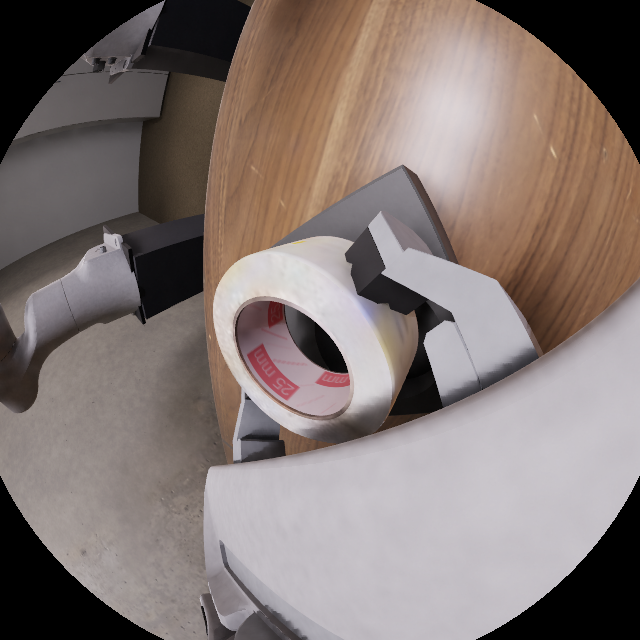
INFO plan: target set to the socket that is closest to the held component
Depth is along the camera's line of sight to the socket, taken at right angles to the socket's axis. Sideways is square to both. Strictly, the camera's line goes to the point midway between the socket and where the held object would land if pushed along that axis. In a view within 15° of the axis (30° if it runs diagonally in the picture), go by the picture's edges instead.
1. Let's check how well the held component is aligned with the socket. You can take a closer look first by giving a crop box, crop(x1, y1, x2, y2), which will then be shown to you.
crop(180, 120, 530, 470)
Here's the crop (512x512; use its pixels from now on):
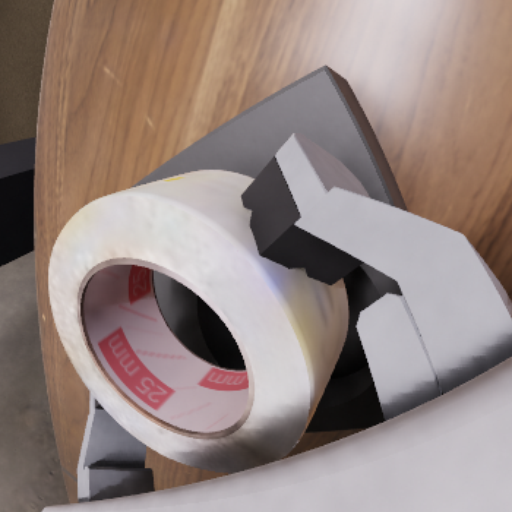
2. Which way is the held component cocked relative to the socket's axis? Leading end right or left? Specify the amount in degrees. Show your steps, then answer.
Leading end at (219, 300)
20 mm back along its center line: (174, 339)
If it were straight, that would be at (176, 341)
The difference has a component of 2.4 px left
At about 4.5 px/mm, that's 2.4 / 4.5 = 0.5 mm
Its back end leans asin(0.5 / 20) = 1° that way, so its leading end points right
=> right, 1 deg
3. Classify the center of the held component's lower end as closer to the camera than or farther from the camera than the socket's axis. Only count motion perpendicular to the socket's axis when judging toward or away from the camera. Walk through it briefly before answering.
Leading end at (219, 300), socket at (284, 331)
Gap along the axis ≈ 23.8 mm
Pushed straight in, it lands at (254, 266)
Its miss has a component of 32.0 px closer to the camera
Scale that way ≈ 2.56 px/mm
Offset = 32.0 / 2.56 = 12.5 mm
=> closer
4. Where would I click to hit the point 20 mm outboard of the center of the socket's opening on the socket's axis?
(261, 366)
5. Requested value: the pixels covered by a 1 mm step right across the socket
3.0
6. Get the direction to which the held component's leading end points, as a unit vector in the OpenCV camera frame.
[0.52, -0.41, 0.75]
